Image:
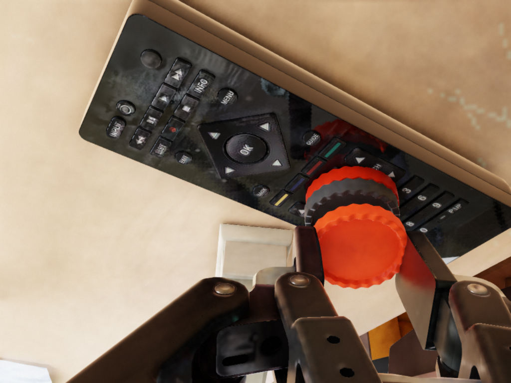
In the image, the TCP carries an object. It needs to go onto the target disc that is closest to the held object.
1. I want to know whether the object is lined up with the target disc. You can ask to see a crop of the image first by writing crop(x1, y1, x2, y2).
crop(260, 170, 430, 340)
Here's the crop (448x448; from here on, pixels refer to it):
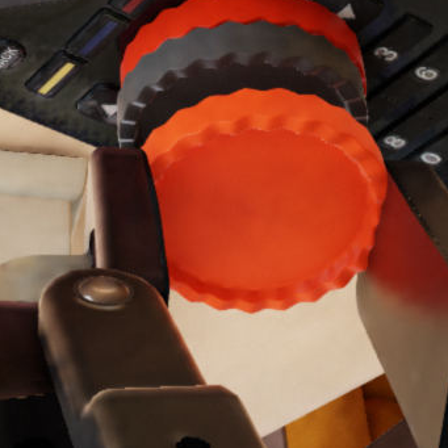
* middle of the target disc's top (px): (241, 136)
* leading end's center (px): (253, 188)
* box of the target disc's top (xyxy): [118, 56, 369, 205]
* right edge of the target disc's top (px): (370, 123)
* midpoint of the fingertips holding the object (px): (250, 220)
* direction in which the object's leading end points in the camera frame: [0.05, -0.58, 0.82]
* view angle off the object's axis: 42 degrees
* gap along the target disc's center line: 8.7 mm
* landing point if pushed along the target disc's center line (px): (247, 134)
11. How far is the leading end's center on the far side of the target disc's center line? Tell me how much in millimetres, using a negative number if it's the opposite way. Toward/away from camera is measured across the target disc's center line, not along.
-0.2
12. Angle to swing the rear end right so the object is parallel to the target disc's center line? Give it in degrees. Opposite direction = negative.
-2
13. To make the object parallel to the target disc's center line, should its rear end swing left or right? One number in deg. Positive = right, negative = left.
-2
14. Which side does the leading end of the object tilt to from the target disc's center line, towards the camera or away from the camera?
away
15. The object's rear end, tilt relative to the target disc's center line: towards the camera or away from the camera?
towards
